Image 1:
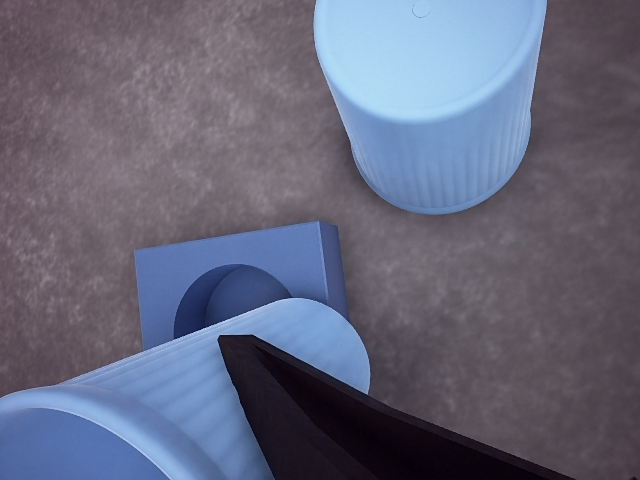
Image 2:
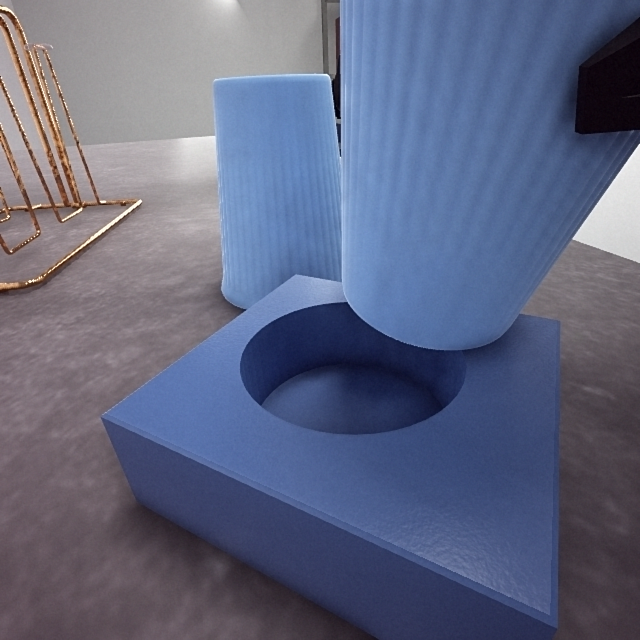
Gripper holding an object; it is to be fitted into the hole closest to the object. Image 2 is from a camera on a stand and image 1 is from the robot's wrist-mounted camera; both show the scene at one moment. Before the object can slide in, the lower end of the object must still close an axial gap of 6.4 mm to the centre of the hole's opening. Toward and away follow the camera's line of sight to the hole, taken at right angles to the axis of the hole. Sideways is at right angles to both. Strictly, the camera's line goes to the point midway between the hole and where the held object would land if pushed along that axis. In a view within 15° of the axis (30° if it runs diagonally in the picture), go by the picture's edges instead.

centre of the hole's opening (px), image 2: (350, 352)
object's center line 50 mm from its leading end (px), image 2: (473, 130)
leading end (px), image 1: (304, 362)
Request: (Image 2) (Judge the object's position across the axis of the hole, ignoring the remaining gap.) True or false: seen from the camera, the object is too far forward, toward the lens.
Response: False
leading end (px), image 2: (424, 293)
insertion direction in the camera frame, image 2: [0.04, 0.87, 0.50]
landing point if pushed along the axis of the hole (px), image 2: (423, 310)
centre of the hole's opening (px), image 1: (236, 336)
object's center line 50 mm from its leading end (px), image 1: (238, 432)
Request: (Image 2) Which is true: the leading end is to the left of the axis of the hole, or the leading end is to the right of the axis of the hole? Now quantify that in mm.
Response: right, 21.3 mm
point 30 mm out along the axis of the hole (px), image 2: (350, 252)
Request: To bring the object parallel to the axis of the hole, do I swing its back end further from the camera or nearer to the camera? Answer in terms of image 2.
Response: further
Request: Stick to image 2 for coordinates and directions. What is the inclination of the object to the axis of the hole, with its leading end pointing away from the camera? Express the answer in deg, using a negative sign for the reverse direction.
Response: +9.8
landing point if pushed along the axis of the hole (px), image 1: (309, 359)
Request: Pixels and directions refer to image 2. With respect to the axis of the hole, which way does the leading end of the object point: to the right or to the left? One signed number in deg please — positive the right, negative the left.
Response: -8.1
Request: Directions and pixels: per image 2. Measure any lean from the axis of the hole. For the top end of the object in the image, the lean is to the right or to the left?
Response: right
